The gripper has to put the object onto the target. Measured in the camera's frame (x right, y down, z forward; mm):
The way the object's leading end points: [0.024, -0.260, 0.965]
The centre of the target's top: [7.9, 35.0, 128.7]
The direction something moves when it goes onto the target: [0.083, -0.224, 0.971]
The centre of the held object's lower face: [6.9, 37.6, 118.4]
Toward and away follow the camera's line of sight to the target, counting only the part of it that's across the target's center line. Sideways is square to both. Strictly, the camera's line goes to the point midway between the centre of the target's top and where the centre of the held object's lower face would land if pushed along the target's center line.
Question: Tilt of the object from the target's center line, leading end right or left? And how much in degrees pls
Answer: left, 3°

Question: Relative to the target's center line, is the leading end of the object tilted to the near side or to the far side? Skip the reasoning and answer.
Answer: near side

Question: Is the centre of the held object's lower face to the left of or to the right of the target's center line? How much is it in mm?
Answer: left, 0.1 mm
